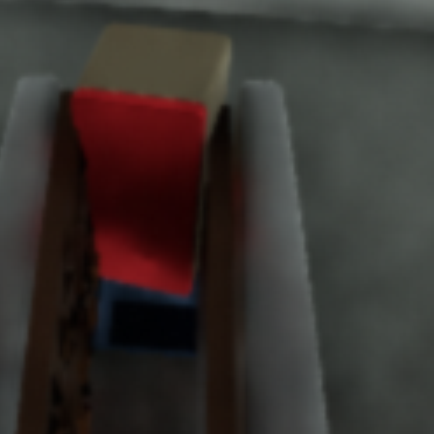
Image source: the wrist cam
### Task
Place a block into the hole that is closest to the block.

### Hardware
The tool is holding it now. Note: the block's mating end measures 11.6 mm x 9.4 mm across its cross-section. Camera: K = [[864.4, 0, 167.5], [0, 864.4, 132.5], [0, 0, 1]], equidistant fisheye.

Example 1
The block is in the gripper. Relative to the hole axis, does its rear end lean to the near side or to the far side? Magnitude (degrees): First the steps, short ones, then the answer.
Leading end at (154, 255)
30 mm back along its center line: (148, 88)
If it were straight, that would be at (150, 138)
The difference has a component of 52.1 px to the far side
At about 10.1 px/mm, that's 52.1 / 10.1 = 5.2 mm
Its rear end leans asin(5.2 / 30) = 10° that way, so its leading end points to the near side
Final answer: Far side, 10°
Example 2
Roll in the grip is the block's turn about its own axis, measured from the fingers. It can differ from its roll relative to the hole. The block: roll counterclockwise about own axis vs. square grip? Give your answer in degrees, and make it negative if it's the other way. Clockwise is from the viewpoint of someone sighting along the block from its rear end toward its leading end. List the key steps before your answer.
Across its leading end, its midline runs from (109, 243) to (199, 267)
Square in the fingers, that would run from (106, 254) to (201, 256)
So it's rolled about 15° clockwise
Final answer: -15
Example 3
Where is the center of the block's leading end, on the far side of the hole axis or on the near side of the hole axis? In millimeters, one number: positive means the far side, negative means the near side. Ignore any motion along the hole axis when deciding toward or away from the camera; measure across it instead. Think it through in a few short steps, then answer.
Leading end at (154, 255), hole at (154, 304)
Gap along the axis ≈ 9.1 mm
Pushed straight in, it lands at (154, 278)
Its miss has a component of 25.4 px to the far side
Scale that way ≈ 7.56 px/mm
Offset = 25.4 / 7.56 = 3.4 mm
Final answer: 3.4
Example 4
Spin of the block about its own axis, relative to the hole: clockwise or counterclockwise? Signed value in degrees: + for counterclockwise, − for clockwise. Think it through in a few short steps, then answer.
Across its leading end, its midline runs from (109, 243) to (199, 267)
Matched to the hole, that would run from (107, 251) to (201, 258)
So it's rolled about 12° clockwise
Final answer: -12
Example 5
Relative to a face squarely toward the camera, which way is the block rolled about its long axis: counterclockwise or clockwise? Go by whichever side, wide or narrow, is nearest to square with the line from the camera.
Clockwise
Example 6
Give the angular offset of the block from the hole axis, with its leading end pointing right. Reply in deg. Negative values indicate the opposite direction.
0
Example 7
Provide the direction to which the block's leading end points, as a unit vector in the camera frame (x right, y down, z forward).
[0.01, 0.61, 0.80]
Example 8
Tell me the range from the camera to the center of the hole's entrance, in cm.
10.9 cm
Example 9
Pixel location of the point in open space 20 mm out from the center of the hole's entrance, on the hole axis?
(152, 251)
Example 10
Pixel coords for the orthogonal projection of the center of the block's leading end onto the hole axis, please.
(153, 282)
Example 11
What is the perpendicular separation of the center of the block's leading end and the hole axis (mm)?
3.4 mm
